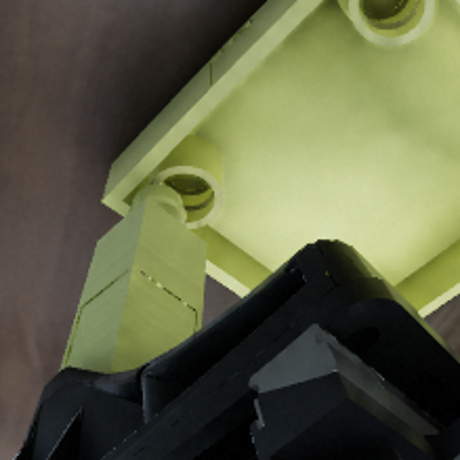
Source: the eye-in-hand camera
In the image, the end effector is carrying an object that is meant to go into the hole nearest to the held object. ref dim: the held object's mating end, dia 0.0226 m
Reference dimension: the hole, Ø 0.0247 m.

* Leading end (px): (158, 203)
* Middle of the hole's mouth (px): (185, 198)
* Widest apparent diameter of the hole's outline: 61 px
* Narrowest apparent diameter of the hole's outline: 49 px
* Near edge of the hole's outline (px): (188, 173)
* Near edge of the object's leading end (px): (160, 182)
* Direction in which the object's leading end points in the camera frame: [0.13, -0.59, 0.80]
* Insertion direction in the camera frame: [0.11, -0.60, 0.79]
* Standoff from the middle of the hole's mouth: 0.0011 m
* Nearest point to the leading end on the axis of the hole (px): (184, 200)
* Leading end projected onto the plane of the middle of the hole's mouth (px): (158, 202)
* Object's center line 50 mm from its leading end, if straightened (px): (145, 288)
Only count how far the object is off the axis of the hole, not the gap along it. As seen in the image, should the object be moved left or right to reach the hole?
Right
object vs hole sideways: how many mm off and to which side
10.6 mm, left
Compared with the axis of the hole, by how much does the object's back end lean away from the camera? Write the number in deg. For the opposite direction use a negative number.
0
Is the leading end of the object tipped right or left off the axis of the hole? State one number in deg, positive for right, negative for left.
+1
